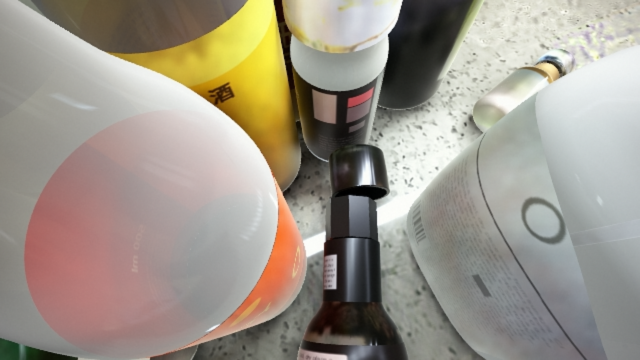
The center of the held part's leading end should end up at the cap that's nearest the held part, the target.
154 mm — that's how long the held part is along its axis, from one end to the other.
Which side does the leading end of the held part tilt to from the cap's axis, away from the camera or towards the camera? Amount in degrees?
away, 2°
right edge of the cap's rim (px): [386, 192]
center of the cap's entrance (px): [360, 194]

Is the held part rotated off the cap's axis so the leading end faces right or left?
right

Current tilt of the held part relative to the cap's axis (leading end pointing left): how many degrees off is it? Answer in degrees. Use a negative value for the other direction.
-5
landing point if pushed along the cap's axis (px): [349, 195]

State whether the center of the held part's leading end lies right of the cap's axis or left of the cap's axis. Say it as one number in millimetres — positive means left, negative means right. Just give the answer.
6
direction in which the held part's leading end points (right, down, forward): [0.02, -0.93, 0.35]
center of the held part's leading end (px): [350, 203]
